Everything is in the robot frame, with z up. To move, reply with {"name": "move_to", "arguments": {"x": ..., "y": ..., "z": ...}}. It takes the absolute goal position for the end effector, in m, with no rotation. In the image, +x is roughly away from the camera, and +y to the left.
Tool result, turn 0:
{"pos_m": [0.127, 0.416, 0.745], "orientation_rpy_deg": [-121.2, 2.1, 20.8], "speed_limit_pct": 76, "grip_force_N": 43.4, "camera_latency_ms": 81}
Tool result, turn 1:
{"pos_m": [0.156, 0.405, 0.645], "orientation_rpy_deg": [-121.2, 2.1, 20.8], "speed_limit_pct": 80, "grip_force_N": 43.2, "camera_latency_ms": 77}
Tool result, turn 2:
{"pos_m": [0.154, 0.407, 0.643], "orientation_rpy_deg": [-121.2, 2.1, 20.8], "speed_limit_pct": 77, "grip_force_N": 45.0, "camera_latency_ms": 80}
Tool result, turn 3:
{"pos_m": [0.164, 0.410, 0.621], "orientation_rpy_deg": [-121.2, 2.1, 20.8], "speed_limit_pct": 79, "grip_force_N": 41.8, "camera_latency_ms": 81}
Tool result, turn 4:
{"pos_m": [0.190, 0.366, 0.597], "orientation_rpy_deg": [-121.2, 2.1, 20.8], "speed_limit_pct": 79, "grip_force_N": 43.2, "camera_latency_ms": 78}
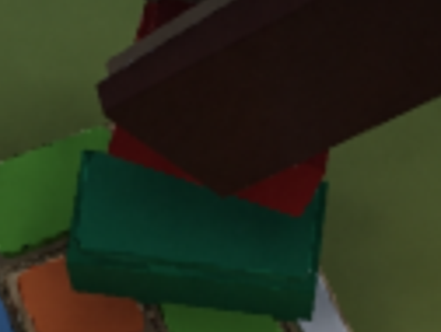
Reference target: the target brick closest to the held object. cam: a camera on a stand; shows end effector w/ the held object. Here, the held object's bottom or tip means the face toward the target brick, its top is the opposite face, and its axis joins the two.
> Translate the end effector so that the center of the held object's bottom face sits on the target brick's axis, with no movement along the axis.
{"name": "move_to", "arguments": {"x": 0.184, "y": 0.368, "z": 0.597}}
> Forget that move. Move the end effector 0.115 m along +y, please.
{"name": "move_to", "arguments": {"x": 0.190, "y": 0.481, "z": 0.597}}
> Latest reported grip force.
43.2 N
